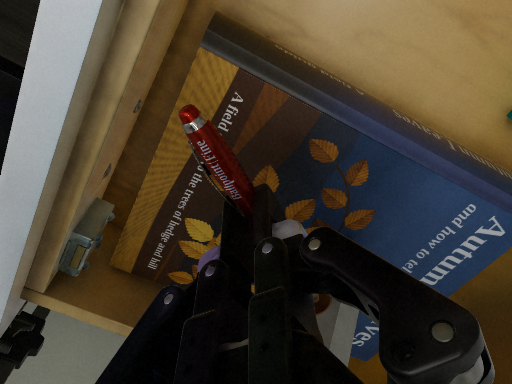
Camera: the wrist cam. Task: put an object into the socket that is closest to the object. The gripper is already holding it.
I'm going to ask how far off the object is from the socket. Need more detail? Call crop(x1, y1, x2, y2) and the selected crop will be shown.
crop(290, 270, 390, 370)
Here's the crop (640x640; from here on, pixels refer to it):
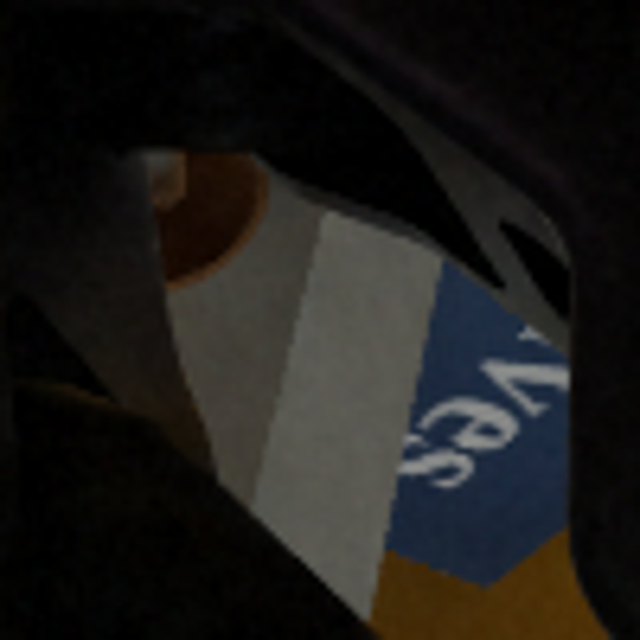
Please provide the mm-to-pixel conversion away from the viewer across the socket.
8.4
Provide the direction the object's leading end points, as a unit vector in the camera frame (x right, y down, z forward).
[0.46, 0.70, 0.54]
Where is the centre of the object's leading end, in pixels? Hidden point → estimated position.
(167, 190)
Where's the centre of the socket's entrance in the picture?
(171, 202)
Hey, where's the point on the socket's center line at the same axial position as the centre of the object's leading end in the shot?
(156, 180)
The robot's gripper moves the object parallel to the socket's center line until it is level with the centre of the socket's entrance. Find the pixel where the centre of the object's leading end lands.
(182, 213)
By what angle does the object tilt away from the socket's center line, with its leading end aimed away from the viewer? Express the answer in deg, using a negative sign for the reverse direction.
4.7
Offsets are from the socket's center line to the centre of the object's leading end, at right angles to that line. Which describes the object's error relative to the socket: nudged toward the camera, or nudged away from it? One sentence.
It's nudged toward the camera.
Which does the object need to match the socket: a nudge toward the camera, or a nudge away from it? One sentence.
It needs a nudge away from the camera.
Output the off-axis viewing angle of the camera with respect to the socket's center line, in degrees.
43.2
